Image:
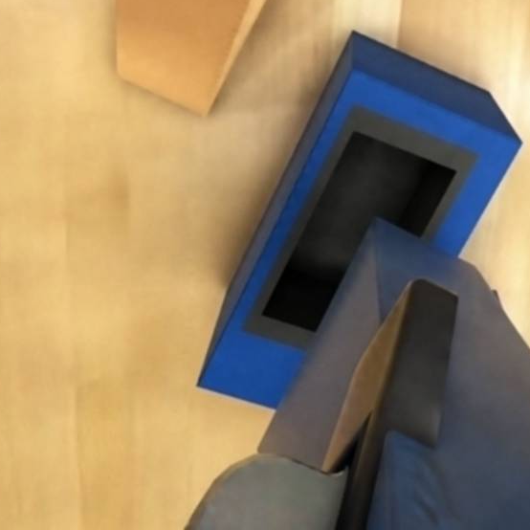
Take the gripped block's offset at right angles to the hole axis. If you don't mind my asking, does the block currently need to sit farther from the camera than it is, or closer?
closer
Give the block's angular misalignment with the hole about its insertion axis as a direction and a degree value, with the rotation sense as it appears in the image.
clockwise 3.0 deg
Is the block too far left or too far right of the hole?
right
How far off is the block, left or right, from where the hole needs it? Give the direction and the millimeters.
3.5 mm right
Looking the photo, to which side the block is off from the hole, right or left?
Right
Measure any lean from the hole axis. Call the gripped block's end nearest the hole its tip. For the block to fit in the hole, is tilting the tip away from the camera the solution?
No
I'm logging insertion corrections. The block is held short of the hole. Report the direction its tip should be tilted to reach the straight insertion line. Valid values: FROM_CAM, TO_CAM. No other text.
TO_CAM
